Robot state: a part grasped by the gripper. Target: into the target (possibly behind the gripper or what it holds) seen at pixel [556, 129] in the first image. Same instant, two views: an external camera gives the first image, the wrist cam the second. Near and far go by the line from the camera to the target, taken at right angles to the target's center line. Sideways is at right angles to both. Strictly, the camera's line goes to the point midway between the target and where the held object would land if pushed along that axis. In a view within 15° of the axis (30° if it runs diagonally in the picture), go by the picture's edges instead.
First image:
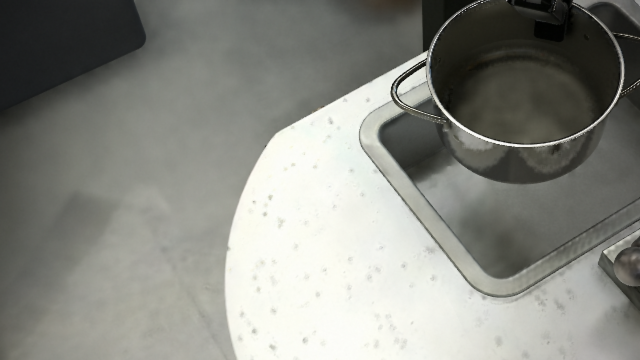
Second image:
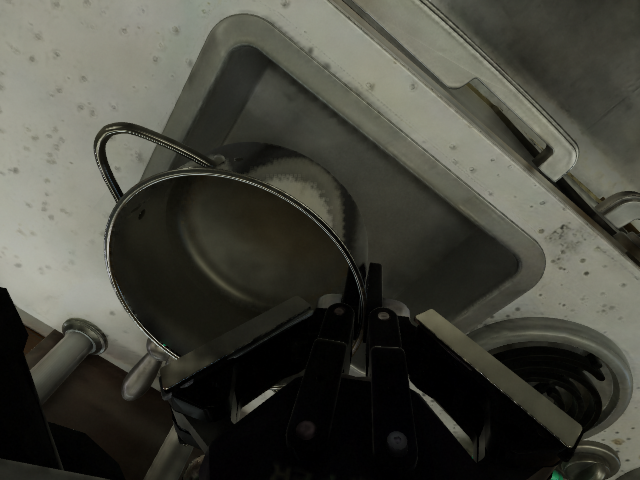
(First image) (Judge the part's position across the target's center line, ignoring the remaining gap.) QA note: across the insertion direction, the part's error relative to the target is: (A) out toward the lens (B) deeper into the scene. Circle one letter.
A

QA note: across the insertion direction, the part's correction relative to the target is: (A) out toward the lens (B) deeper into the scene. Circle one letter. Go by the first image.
B

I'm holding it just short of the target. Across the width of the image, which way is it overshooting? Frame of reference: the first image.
To the left.

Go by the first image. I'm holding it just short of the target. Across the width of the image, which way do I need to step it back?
To the right.
